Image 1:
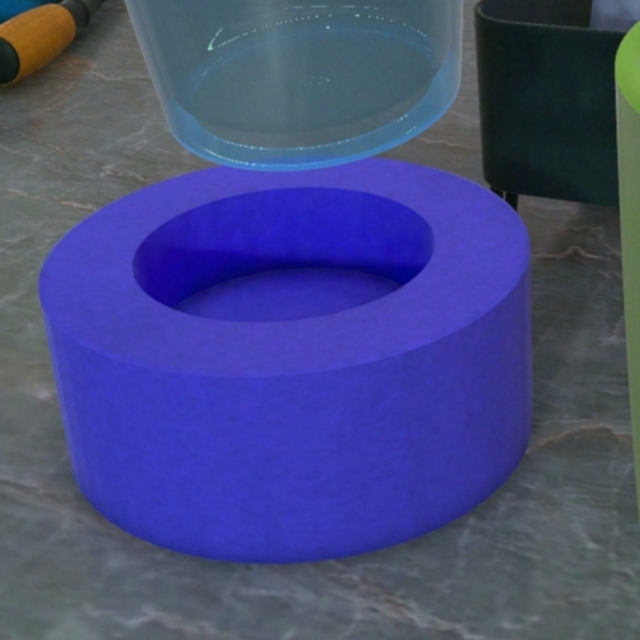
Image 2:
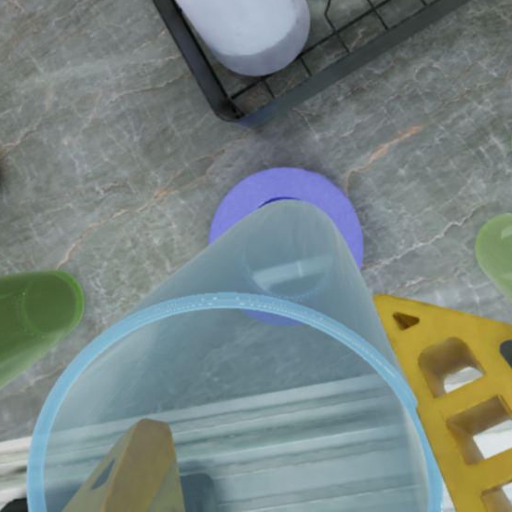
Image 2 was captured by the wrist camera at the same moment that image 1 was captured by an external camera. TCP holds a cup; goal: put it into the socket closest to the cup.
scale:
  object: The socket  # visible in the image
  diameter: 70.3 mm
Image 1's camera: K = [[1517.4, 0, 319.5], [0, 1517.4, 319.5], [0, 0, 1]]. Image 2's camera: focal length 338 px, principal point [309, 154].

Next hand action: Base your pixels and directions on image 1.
Swing the cup's rear end 4° right and 7° away from the camera, pivoting on its leading end. Move the cup 10 mm left and 6 mm away from the camera. Then guide it straight in.
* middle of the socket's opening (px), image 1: [283, 248]
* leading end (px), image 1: [313, 97]
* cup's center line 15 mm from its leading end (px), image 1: [303, 34]
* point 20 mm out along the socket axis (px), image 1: [275, 169]
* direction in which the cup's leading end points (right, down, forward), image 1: [0.14, 0.80, 0.58]
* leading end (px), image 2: [289, 250]
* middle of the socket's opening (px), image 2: [284, 245]
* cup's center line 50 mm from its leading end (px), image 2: [280, 288]
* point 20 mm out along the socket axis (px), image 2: [279, 252]
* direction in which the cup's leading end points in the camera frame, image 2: [0.02, -0.07, 1.00]
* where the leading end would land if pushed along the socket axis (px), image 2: [297, 238]
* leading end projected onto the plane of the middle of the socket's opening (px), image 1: [326, 256]
